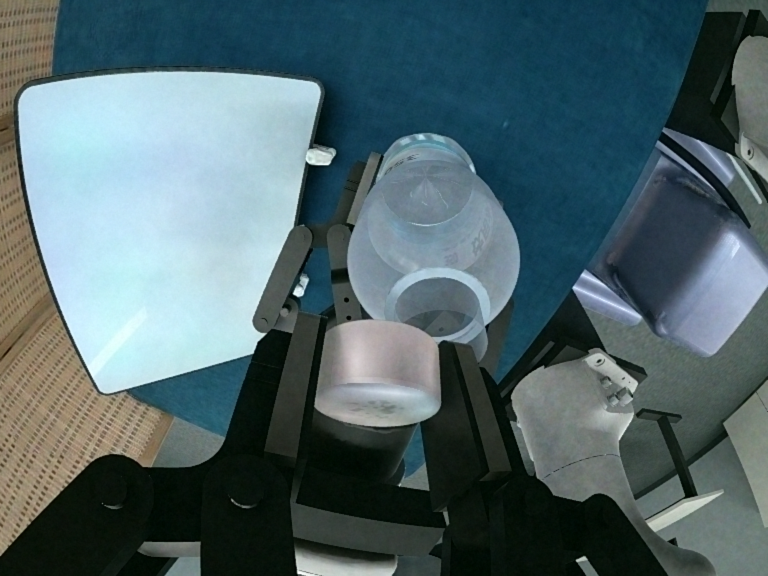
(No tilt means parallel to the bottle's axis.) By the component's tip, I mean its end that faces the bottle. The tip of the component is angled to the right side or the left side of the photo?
It is angled to the left side.

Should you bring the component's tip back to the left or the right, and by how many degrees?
The right, 2°

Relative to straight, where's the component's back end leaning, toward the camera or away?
It's leaning away from the camera.

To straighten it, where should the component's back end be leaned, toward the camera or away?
It should be leaned toward the camera.

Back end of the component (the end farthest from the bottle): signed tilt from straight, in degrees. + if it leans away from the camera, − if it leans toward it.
15°

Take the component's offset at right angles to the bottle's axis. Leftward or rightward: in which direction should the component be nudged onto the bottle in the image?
Rightward

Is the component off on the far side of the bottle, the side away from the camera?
No

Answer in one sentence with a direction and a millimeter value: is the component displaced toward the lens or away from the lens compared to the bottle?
It is displaced 1 mm toward the lens.
